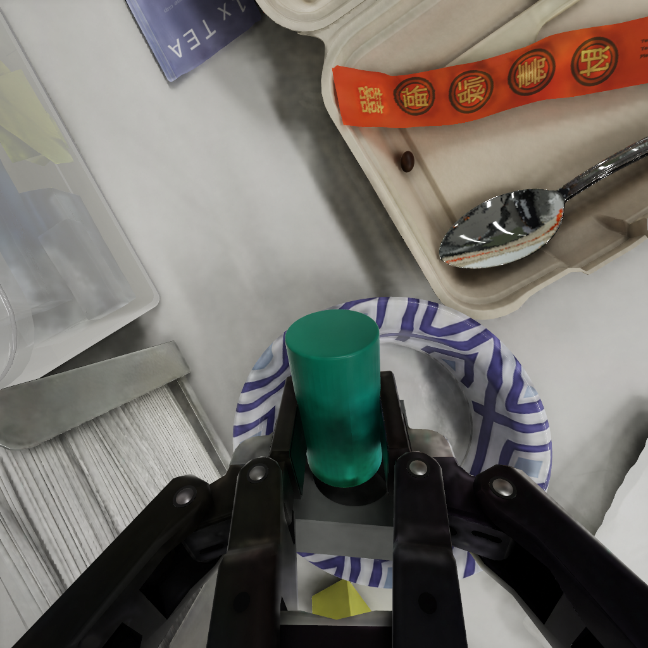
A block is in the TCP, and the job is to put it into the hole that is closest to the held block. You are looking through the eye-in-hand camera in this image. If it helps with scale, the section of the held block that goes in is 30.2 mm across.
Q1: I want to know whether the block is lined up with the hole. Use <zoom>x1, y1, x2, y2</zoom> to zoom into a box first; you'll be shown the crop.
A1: <zoom>220, 260, 510, 550</zoom>
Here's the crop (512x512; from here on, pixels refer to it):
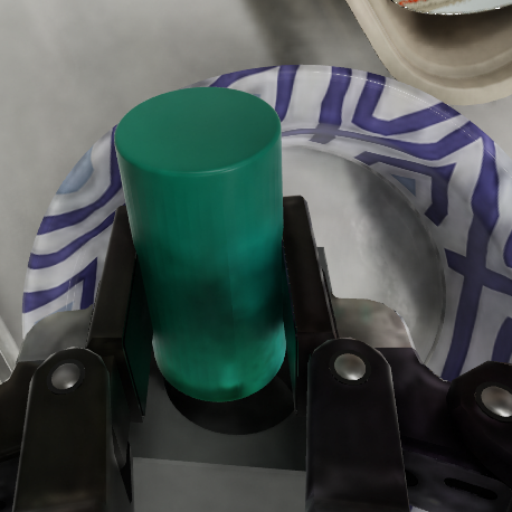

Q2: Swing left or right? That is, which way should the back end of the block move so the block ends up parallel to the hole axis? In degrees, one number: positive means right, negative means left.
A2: +4

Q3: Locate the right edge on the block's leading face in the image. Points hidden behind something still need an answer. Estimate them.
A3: [285, 343]

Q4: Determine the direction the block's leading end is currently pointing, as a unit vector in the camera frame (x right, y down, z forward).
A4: [0.09, 0.86, 0.50]

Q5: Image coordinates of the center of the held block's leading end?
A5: [219, 343]

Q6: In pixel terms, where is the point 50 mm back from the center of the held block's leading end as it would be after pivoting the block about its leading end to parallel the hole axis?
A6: [222, 150]

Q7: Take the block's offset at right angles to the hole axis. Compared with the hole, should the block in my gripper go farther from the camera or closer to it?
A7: It should go farther from the camera.

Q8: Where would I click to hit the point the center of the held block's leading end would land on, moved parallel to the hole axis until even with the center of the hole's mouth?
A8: [219, 373]

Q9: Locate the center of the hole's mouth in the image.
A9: [232, 372]

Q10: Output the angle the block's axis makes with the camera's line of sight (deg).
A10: 39°

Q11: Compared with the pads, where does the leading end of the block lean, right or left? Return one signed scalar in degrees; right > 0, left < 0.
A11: -1

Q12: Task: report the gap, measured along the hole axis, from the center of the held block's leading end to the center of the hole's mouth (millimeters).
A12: 9.6 mm

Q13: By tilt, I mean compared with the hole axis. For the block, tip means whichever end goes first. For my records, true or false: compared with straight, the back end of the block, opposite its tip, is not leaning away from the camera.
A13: True

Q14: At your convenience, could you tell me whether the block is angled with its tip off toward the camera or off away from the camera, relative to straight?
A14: Away

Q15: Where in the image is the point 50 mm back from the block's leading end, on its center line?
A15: [203, 165]
